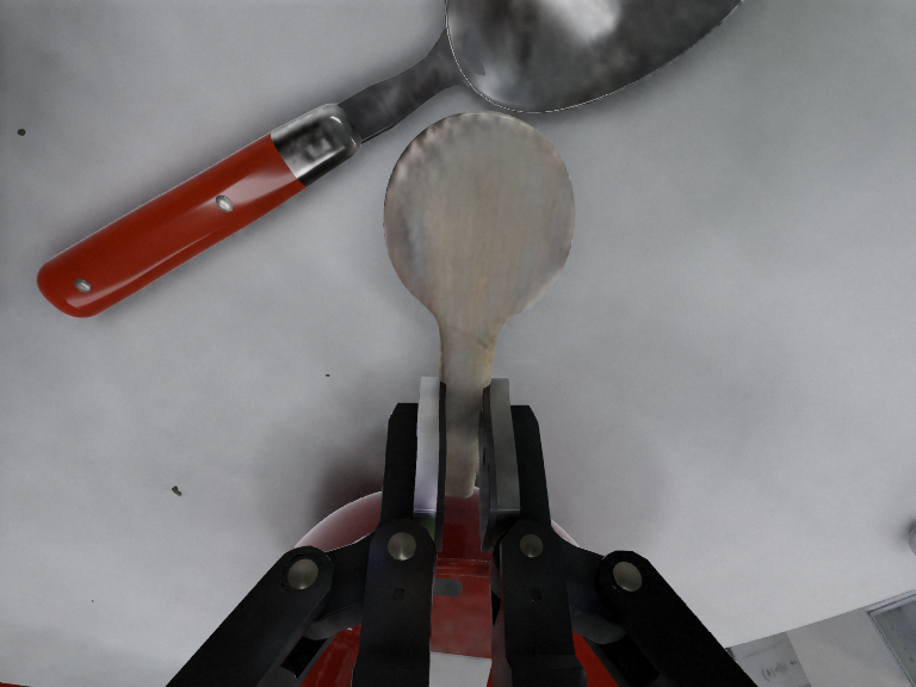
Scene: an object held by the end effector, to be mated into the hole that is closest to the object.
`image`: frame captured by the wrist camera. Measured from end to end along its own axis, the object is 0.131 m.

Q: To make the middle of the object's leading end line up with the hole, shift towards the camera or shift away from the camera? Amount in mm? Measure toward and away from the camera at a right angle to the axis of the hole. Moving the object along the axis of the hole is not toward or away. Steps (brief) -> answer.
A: Leading end at (452, 490), hole at (442, 586)
Gap along the axis ≈ 44.9 mm
Pushed straight in, it lands at (445, 563)
Its miss has a component of 23.1 px away from the camera
Scale that way ≈ 2.51 px/mm
Offset = 23.1 / 2.51 = 9.2 mm
=> 9.2 mm towards

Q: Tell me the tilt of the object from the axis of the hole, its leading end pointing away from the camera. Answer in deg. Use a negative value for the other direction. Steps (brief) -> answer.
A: Leading end at (452, 490)
50 mm back along its center line: (461, 408)
If it were straight, that would be at (463, 377)
The difference has a component of 27.3 px towards the camera
At about 2.51 px/mm, that's 27.3 / 2.51 = 10.9 mm
Its tail end leans asin(10.9 / 50) = 13° that way, so its leading end points away from the camera
=> 13
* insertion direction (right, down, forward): [-0.07, 0.79, 0.61]
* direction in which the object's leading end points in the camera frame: [-0.05, 0.64, 0.77]
